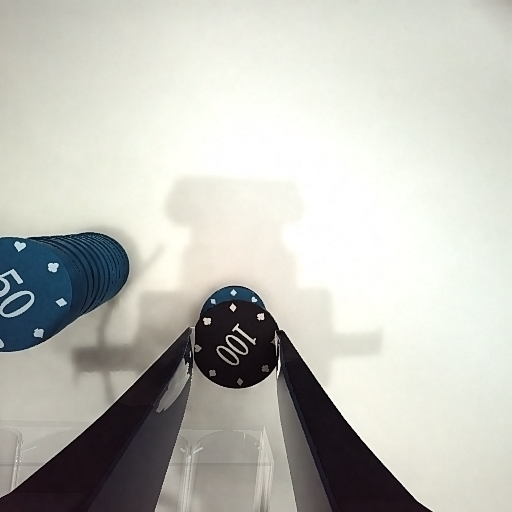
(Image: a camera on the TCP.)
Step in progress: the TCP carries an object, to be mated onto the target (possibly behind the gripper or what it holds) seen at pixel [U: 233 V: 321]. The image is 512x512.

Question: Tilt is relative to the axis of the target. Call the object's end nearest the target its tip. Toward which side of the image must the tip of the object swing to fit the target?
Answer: Left
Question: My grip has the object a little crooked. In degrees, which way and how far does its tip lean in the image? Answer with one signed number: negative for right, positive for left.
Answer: -7.2°
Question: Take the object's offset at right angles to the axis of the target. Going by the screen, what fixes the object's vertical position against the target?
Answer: Bring it higher
